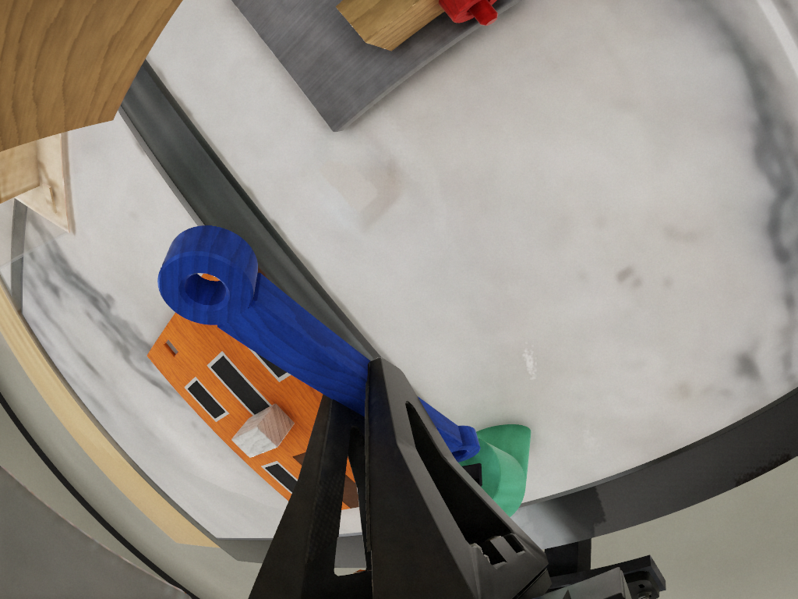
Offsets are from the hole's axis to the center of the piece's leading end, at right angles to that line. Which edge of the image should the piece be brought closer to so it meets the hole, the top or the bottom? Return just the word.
bottom
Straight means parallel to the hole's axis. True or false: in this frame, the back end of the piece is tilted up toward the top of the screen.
True
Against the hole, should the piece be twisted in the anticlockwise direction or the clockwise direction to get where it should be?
clockwise
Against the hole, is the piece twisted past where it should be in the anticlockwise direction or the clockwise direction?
anticlockwise
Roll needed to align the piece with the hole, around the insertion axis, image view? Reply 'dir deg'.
cw 12
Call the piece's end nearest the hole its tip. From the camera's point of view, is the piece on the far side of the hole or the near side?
The near side
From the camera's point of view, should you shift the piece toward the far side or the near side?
The far side
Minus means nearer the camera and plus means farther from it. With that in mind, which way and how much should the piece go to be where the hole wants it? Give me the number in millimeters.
+2 mm
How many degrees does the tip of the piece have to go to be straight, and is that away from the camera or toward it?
5°, toward the camera
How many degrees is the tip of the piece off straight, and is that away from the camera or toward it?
5°, away from the camera
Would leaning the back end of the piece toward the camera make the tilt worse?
Yes
